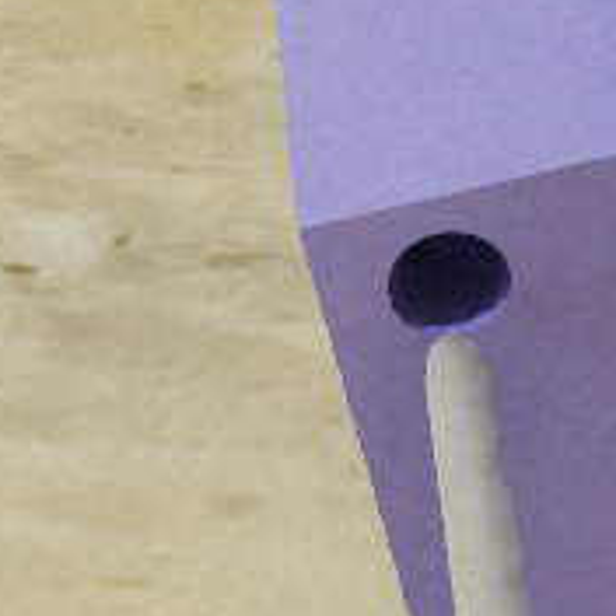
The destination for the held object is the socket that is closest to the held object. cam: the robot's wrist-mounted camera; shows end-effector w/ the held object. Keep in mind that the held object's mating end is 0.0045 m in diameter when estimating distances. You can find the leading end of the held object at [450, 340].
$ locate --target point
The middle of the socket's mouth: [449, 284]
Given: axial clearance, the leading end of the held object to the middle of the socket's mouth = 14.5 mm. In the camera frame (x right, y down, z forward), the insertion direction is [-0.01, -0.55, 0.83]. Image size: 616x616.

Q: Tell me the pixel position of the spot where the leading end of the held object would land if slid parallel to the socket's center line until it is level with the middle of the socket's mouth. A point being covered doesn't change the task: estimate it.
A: [433, 236]
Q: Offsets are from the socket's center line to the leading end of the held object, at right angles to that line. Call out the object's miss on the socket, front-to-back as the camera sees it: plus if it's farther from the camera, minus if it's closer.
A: -4.6 mm
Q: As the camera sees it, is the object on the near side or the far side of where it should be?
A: the near side
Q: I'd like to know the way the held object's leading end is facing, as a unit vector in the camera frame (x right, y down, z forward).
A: [0.03, -0.37, 0.93]
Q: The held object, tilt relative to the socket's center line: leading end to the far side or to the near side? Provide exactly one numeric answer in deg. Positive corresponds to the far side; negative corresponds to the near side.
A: 12
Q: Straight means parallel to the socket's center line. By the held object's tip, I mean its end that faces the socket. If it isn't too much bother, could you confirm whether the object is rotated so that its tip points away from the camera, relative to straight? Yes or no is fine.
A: Yes
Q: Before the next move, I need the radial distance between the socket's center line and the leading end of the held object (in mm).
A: 4.7 mm
